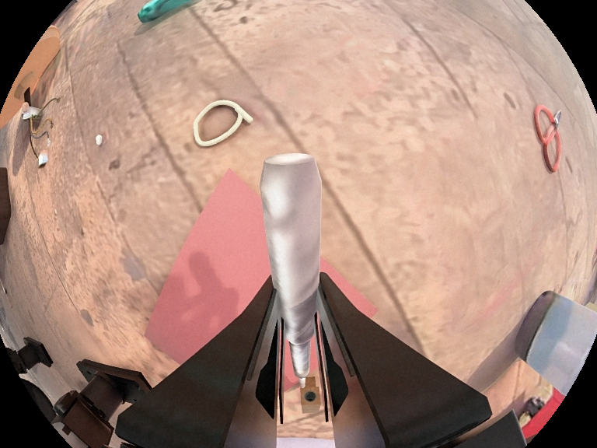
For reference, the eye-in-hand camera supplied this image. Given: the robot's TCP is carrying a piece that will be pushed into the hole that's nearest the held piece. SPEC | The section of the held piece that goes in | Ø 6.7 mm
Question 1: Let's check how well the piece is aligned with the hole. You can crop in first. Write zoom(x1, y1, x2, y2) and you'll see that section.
zoom(250, 330, 350, 430)
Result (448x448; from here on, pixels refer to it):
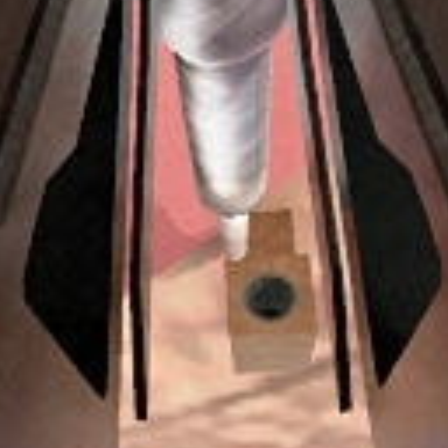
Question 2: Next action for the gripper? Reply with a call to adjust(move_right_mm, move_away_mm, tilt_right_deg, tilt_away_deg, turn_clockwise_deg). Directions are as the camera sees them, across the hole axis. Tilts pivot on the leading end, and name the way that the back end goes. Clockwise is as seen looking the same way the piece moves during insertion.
adjust(6.3, -7.2, 0, 0, 0)
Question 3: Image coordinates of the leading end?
[235, 250]
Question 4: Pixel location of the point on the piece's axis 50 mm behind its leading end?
[228, 152]
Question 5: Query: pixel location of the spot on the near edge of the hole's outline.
[270, 318]
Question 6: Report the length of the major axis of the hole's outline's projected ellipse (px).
49 px
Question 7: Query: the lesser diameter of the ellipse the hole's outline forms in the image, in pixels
42 px
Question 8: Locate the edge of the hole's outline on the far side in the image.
[269, 276]
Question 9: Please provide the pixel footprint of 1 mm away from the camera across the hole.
4.6
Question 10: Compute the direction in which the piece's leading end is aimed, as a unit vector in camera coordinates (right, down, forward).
[0.03, 0.86, 0.50]
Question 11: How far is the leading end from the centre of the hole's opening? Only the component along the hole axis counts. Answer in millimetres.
Hard to tell from nearly end-on: roughly 7 to 29 mm. A side view would settle it.
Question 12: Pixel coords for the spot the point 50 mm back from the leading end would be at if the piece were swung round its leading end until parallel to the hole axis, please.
[228, 154]
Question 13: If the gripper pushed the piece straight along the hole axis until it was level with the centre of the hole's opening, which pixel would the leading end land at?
[236, 265]
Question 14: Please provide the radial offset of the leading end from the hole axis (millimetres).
9.5 mm
